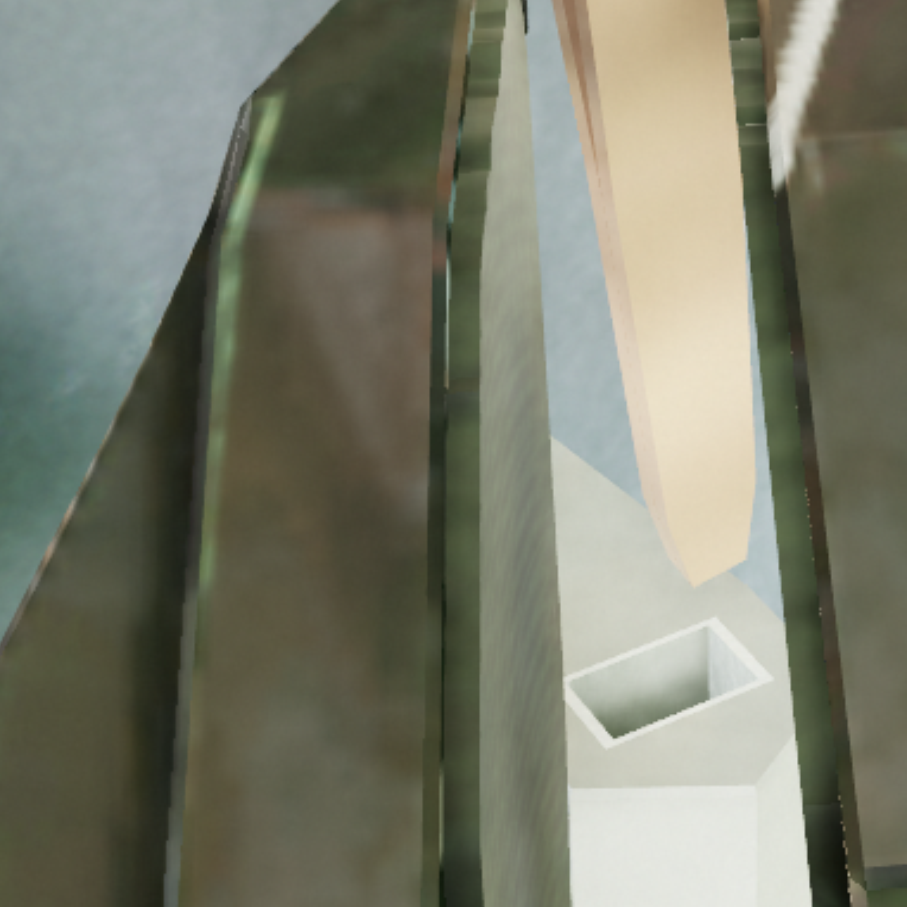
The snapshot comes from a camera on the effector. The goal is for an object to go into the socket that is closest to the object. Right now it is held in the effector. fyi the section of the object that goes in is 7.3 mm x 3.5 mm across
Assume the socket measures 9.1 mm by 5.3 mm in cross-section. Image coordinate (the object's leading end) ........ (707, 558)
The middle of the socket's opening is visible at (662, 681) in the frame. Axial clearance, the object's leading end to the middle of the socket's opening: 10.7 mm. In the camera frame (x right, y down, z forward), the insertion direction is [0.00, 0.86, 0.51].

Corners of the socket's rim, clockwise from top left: (565, 682), (708, 625), (759, 679), (613, 739)
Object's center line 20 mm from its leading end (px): (676, 282)
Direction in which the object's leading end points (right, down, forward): [0.07, 0.75, 0.66]
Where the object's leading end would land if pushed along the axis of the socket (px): (708, 716)
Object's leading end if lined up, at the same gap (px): (659, 524)
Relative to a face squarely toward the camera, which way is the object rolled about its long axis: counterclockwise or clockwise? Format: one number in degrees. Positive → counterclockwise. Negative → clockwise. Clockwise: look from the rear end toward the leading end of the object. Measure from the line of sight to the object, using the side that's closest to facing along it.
+27
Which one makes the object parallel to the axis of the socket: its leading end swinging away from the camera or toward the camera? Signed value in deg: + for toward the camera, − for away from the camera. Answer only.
+11
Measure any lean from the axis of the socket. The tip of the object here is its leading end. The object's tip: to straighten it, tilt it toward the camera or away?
Toward, by 11°.
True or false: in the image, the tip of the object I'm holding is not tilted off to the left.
True
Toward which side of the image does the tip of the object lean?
Right
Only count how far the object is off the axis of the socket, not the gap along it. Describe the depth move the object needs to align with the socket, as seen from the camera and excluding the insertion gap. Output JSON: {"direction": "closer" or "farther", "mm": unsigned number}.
{"direction": "farther", "mm": 2.9}
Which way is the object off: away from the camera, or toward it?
toward
